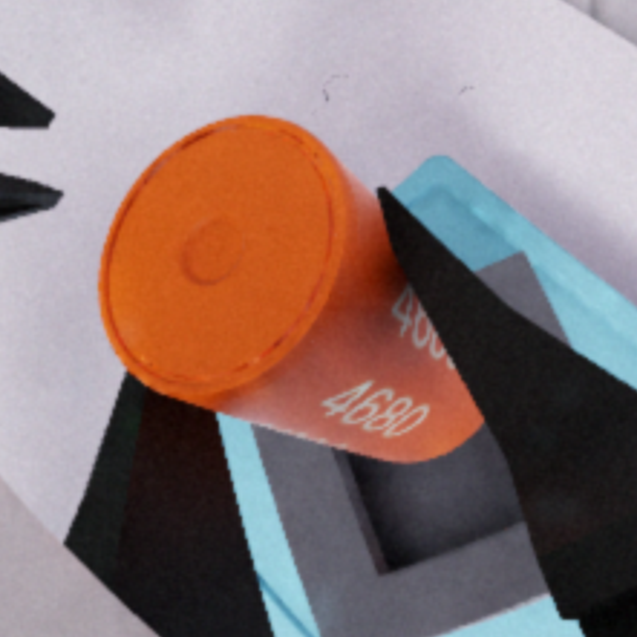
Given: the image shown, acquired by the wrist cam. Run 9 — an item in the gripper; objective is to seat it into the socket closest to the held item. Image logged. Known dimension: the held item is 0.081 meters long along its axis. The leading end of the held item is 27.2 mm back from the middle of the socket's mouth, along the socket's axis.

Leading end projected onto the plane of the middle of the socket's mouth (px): (427, 390)
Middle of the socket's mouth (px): (434, 456)
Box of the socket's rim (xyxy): [316, 337, 562, 577]
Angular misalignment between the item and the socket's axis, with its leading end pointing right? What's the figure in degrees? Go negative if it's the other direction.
12
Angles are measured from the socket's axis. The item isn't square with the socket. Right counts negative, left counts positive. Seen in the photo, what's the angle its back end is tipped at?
12°
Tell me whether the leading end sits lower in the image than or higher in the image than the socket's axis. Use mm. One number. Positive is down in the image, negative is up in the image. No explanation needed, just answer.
-18.3
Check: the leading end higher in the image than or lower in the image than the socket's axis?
Higher
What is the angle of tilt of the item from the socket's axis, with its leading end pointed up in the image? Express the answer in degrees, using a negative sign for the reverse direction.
1
